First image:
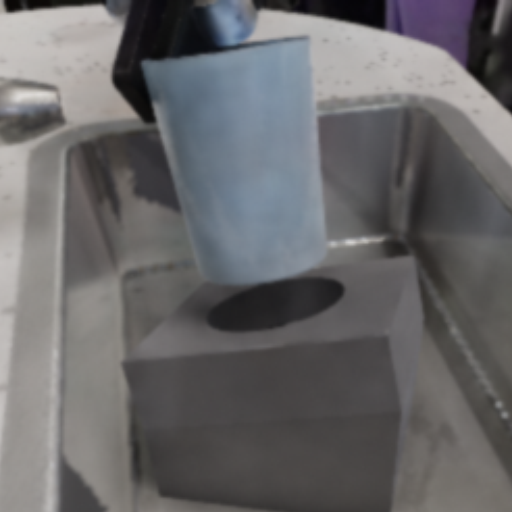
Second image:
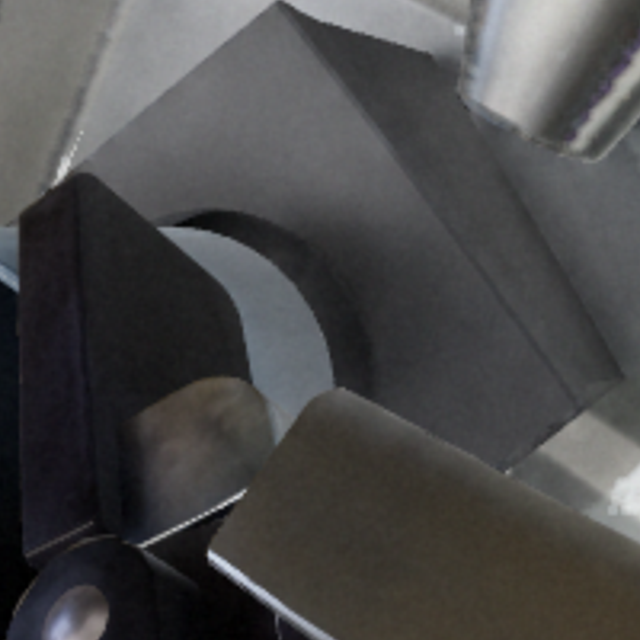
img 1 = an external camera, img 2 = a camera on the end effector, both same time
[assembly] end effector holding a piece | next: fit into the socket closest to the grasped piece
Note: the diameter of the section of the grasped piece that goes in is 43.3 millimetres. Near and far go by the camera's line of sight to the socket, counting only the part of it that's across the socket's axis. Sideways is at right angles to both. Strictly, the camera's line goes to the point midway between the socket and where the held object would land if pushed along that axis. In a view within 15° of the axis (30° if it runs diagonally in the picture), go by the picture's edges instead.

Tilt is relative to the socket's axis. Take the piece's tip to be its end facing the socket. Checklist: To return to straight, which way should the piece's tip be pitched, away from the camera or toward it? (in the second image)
The tip should be pitched 4° away from the camera.
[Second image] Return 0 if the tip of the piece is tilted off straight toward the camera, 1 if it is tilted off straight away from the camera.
0
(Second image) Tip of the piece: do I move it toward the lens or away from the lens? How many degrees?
Away from the lens, 4°
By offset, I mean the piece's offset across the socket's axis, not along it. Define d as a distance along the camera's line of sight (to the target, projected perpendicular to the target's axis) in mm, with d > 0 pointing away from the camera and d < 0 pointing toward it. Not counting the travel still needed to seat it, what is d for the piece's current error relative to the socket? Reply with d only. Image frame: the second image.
-1
